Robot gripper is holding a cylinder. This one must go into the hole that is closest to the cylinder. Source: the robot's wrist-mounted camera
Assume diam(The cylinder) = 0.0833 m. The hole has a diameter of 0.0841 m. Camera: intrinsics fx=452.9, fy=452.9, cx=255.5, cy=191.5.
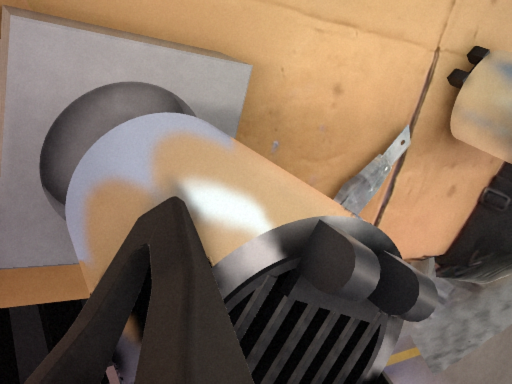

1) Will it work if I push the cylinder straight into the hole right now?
No. Swing the cylinder's rear end 4° down in the image, pivoting on its leading end. Move the cylinder 3.8 mm left and 5.4 mm up in the image. Then slide it straight in.
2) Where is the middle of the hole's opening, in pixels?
x=130, y=164
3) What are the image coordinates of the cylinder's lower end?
x=163, y=202
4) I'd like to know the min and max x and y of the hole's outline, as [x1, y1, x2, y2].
[39, 81, 206, 237]
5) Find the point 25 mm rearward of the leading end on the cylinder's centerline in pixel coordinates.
x=182, y=225
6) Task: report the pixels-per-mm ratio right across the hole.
2.0
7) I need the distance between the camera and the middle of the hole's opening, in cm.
23.9 cm
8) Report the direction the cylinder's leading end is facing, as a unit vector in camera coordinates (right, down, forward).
[-0.48, -0.37, 0.80]
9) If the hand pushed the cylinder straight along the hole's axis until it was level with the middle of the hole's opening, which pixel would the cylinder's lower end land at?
x=139, y=172
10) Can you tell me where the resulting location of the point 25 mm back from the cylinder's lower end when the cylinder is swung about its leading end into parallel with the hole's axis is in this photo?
x=184, y=228
